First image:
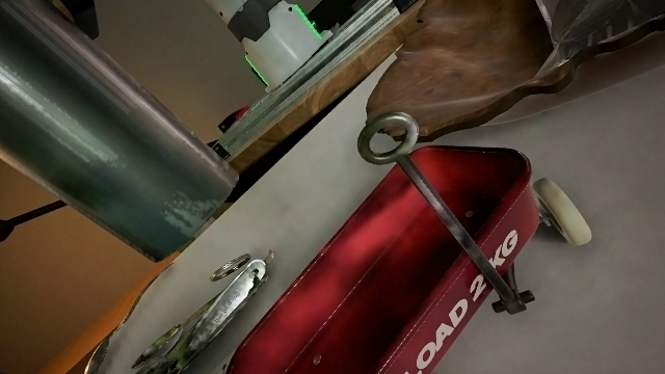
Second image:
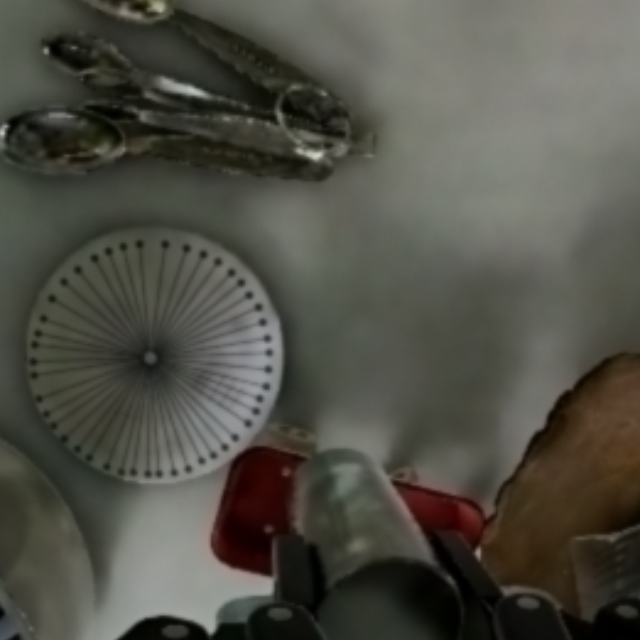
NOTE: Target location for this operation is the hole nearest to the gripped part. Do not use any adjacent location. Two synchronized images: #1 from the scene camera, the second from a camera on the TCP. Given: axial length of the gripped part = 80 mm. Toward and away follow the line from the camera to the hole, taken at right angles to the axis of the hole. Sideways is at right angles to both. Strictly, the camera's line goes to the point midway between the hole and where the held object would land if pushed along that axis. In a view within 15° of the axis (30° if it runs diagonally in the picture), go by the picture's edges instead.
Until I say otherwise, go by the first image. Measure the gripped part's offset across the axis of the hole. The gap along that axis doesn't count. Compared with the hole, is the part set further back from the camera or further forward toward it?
Further back

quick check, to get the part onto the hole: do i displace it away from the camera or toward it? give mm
toward the camera, 25.7 mm

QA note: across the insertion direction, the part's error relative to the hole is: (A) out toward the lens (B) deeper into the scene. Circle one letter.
B

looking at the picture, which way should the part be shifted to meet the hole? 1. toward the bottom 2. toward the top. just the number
2

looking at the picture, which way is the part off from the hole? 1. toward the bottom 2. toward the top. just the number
1
